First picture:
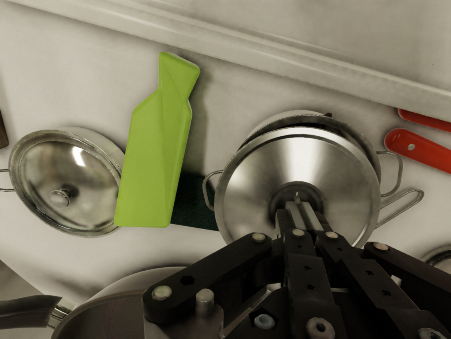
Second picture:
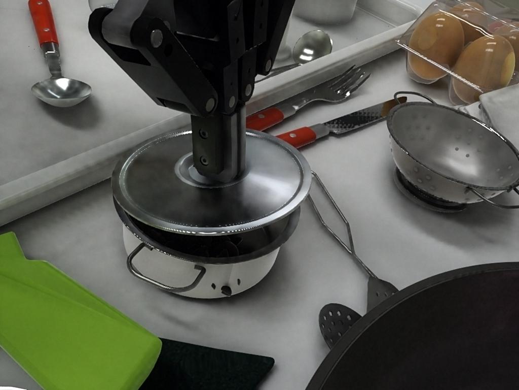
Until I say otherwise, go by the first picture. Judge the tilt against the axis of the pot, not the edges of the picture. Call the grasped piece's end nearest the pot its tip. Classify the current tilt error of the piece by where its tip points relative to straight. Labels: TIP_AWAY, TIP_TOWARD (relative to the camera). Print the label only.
TIP_AWAY
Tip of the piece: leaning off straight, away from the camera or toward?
Away
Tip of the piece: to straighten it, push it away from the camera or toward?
Toward
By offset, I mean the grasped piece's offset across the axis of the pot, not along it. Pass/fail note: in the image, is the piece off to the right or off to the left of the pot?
Off to the left
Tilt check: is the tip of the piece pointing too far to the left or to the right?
left
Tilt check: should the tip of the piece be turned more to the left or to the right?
right
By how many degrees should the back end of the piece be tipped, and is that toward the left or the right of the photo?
4°, toward the left.
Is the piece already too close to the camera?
No
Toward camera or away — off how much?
2 mm away from the camera.
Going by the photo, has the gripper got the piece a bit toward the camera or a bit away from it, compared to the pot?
A bit away from the camera, 2 mm.
